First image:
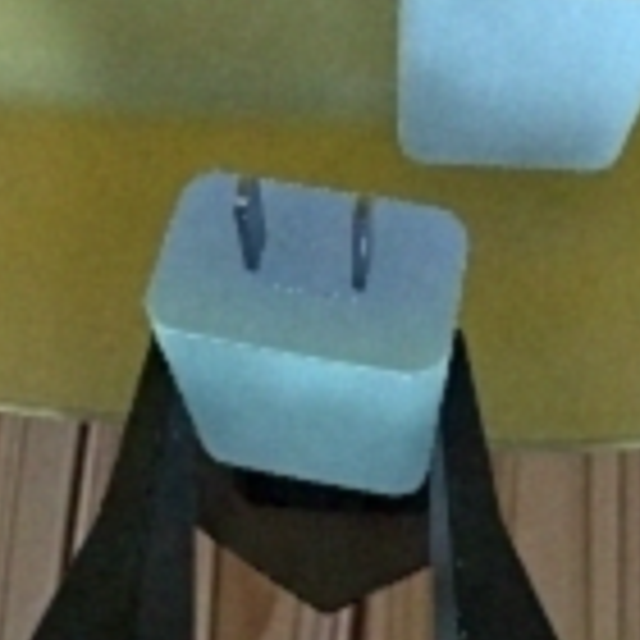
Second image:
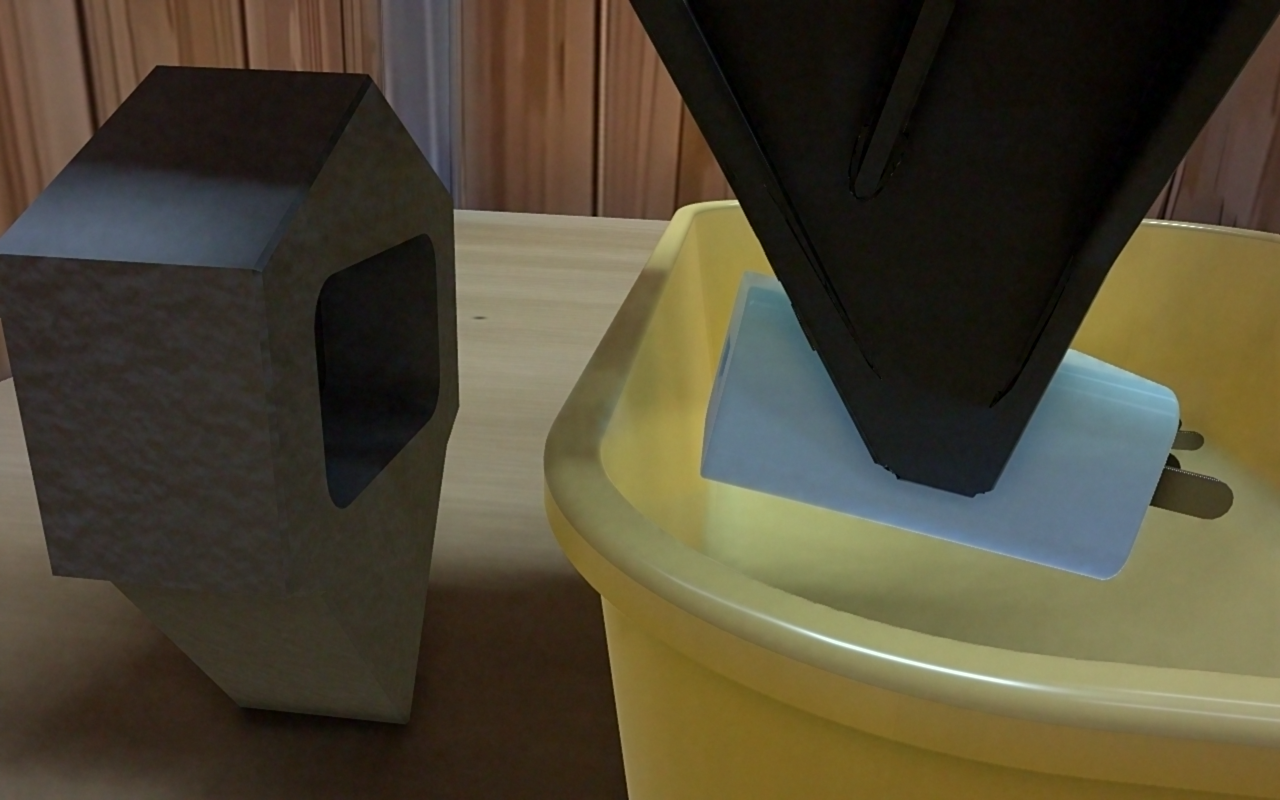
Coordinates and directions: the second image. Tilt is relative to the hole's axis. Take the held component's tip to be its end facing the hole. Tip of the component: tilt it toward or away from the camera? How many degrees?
Away, 2°

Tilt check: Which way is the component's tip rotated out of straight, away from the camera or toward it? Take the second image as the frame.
The tip is rotated 2° toward the camera.

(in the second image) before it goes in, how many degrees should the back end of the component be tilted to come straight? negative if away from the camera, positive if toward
+2°

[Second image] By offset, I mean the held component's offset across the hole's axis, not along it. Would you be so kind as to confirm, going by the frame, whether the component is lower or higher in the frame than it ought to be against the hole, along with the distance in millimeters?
Higher, 2.3 mm

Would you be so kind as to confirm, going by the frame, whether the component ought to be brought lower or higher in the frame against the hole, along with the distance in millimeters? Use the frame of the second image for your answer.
Lower, 2.3 mm

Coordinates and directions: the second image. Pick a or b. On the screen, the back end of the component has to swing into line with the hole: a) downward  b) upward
b

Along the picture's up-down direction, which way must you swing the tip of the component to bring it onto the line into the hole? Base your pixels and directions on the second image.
Downward

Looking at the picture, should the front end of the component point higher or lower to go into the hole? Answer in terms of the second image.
lower

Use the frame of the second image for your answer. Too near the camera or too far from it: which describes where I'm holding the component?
Too near the camera.

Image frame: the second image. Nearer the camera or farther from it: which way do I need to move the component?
Farther from it.
